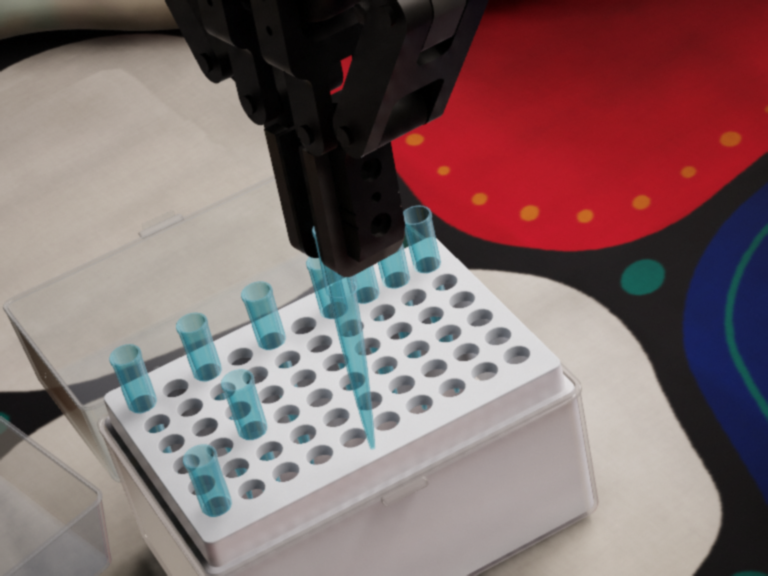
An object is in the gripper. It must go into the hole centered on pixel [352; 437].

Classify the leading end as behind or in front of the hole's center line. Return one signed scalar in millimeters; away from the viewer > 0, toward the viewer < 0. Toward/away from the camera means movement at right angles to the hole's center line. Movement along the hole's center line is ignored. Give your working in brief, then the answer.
Leading end at (372, 448), hole at (352, 437)
Gap along the axis ≈ 3.5 mm
Pushed straight in, it lands at (375, 457)
Its miss has a component of 25.1 px toward the viewer
Scale that way ≈ 2.44 px/mm
Offset = 25.1 / 2.44 = 10.3 mm
So: -10.3

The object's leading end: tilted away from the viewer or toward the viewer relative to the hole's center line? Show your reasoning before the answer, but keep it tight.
If it were straight, the object would be seen about 48° from end-on
It's seen about 53° from end-on
Its top leans 53 - 48 = 5° away from the viewer, so its leading end points toward the viewer
So: Toward

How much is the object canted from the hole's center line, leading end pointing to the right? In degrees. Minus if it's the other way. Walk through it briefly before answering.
Leading end at (372, 448)
50 mm back along its center line: (343, 295)
If it were straight, that would be at (334, 307)
The difference has a component of 11.2 px to the right
At about 3.88 px/mm, that's 11.2 / 3.88 = 2.9 mm
Its top leans asin(2.9 / 50) = 3° that way, so its leading end points to the left
So: -3
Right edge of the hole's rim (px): (366, 433)
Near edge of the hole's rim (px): (355, 446)
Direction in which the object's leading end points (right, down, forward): [0.15, 0.83, 0.54]
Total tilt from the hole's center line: 6 degrees
